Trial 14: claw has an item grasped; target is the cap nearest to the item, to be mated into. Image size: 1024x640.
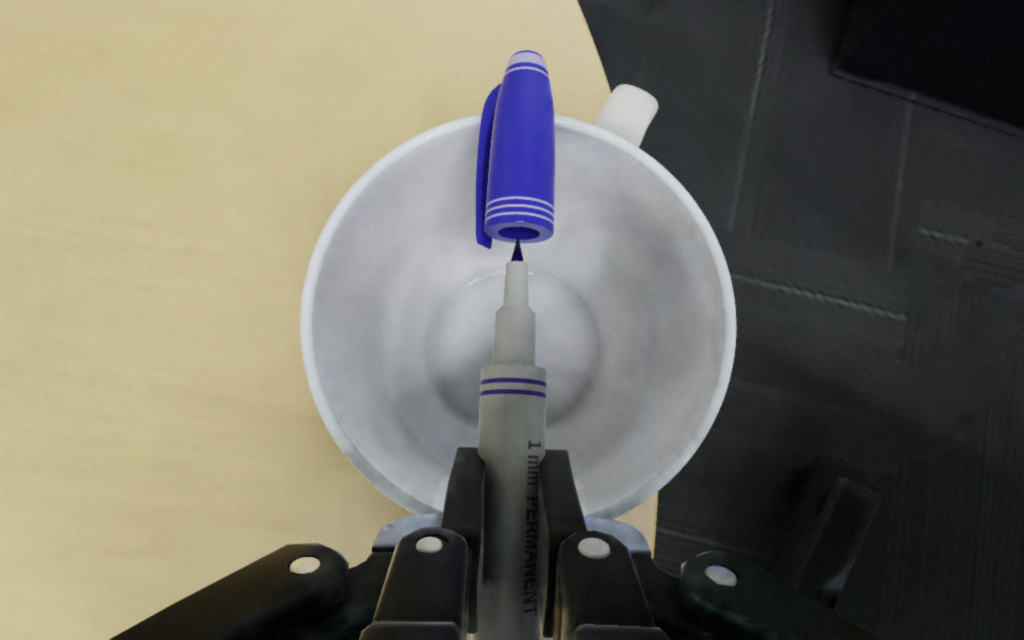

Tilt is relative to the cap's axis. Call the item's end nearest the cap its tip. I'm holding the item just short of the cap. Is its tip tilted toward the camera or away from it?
Away from the camera.
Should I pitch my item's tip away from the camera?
No.
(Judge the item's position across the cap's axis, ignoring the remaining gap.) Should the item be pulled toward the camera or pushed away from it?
pushed
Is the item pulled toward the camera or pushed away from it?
pulled
